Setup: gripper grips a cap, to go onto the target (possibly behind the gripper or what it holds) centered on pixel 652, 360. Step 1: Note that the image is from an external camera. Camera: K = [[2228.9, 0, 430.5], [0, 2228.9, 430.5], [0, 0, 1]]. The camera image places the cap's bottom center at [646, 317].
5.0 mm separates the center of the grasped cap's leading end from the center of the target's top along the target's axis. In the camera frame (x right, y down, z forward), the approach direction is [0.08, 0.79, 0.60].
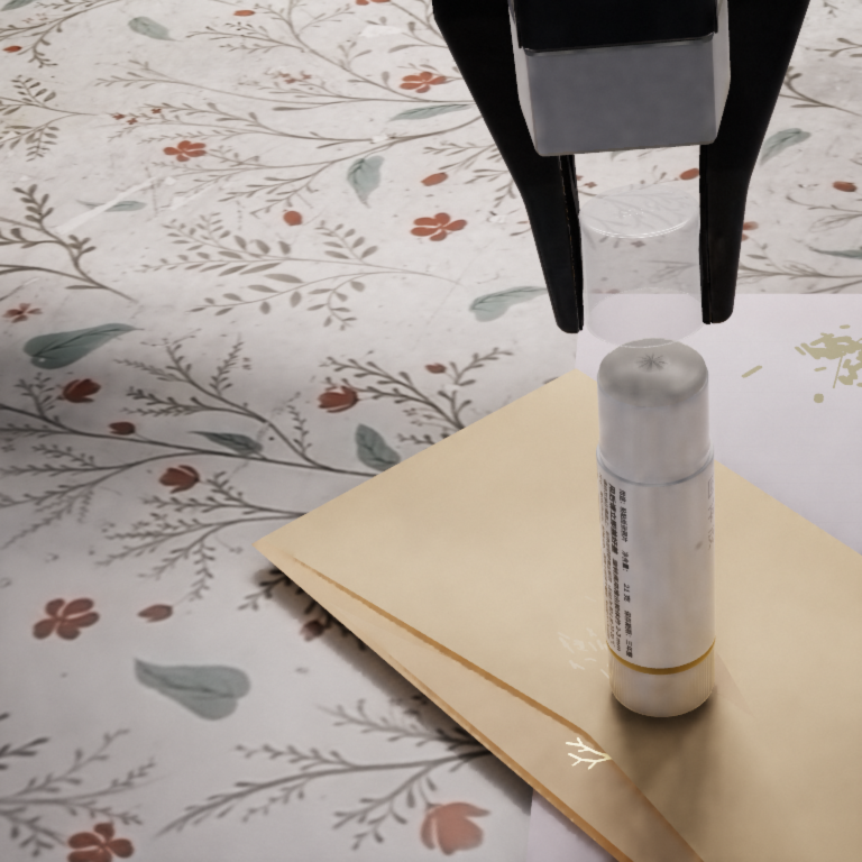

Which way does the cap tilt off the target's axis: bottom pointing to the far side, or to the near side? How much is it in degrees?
near side, 5 degrees

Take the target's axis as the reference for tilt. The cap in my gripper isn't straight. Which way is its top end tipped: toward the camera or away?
Away from the camera.

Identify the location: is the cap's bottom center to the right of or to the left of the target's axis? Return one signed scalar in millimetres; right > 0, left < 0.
-0.9

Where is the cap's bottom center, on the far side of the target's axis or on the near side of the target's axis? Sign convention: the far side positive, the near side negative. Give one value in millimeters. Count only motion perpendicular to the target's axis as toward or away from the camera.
8.8

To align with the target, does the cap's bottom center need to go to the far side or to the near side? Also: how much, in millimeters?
near side, 8.8 mm

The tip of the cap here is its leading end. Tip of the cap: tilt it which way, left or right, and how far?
2° to the left

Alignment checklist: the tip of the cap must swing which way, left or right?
left
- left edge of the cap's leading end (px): [584, 321]
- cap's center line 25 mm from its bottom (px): [638, 210]
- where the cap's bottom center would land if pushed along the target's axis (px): [647, 336]
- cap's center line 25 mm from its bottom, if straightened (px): [643, 216]
